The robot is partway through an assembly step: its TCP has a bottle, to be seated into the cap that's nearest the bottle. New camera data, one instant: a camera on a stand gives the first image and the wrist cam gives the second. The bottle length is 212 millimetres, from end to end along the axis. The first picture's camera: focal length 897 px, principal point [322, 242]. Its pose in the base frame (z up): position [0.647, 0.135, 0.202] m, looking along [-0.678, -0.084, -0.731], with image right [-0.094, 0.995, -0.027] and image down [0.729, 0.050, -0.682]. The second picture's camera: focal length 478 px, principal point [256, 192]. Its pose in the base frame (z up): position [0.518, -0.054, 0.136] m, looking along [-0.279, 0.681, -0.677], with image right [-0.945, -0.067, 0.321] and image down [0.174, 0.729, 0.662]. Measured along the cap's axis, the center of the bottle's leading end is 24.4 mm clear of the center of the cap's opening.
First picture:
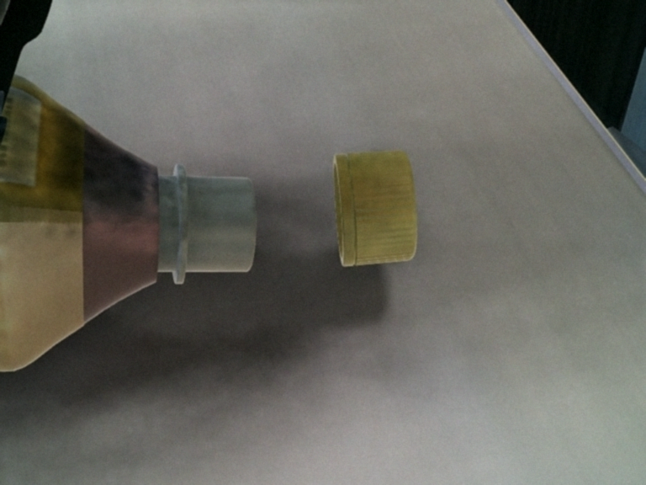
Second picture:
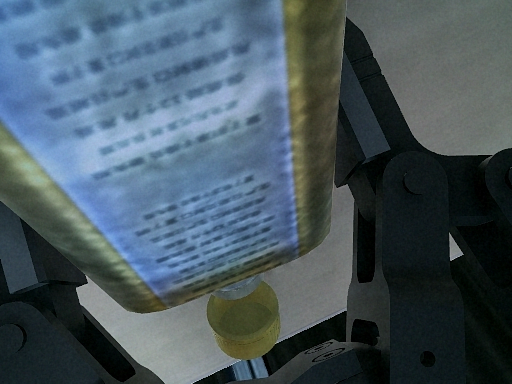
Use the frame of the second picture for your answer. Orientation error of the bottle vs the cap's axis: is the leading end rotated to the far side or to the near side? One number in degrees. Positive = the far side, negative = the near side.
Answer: 12

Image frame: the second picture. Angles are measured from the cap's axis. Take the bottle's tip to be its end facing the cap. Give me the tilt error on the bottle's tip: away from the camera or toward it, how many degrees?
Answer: Away from the camera, 12°

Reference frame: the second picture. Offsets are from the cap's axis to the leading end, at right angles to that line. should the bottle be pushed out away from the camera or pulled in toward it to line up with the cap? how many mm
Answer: pulled in toward the camera, 2.8 mm

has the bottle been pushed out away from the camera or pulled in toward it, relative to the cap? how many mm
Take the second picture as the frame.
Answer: pushed out away from the camera, 2.8 mm

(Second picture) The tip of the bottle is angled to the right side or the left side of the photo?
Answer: It is angled to the right side.

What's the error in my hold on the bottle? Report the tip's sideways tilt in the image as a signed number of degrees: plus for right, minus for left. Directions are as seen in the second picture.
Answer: 3°

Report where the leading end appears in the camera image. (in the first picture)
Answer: [249, 224]

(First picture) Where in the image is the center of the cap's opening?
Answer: [338, 210]

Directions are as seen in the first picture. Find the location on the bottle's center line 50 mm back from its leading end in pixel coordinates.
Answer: [57, 222]

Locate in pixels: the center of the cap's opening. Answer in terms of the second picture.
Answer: [242, 306]

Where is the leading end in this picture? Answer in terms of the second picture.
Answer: [232, 268]

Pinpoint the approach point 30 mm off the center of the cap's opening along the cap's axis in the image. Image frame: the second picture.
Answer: [232, 265]

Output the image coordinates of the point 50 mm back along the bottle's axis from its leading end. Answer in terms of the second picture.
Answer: [207, 205]

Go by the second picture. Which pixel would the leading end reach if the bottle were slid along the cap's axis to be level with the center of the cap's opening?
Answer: [240, 301]

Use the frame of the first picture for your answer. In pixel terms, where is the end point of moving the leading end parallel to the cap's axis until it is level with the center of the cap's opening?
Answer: [338, 218]
